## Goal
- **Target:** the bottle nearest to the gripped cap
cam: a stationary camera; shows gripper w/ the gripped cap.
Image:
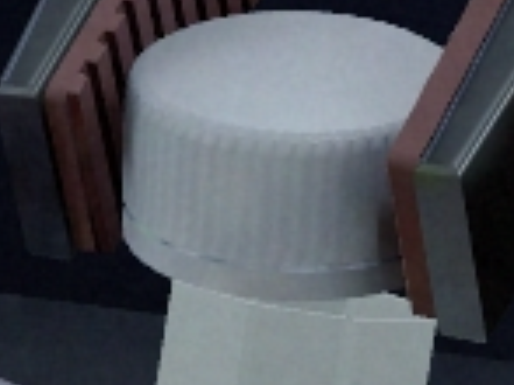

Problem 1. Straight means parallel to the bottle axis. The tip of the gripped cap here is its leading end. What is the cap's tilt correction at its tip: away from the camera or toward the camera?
The tip needs 17° toward the camera.
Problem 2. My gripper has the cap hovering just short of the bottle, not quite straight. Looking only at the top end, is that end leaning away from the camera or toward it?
Toward the camera.
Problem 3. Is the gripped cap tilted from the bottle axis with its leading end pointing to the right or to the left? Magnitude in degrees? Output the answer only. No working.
right, 7 degrees
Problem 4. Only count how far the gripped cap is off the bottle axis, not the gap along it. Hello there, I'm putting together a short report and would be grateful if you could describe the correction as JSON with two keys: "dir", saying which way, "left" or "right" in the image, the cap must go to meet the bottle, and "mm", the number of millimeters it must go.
{"dir": "right", "mm": 1.7}
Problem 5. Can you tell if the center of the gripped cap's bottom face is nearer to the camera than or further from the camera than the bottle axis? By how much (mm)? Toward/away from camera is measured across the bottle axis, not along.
Unclear from this view: somewhere between 10.0 mm nearer and 1.0 mm further. A closer look or another angle would help.
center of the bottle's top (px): [304, 294]
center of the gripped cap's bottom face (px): [295, 229]
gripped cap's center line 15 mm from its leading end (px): [298, 71]
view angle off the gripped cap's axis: 66 degrees
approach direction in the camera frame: [-0.15, 0.99, 0.07]
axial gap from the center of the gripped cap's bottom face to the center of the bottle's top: 6.0 mm
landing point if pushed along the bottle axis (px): [284, 297]
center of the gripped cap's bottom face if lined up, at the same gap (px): [315, 227]
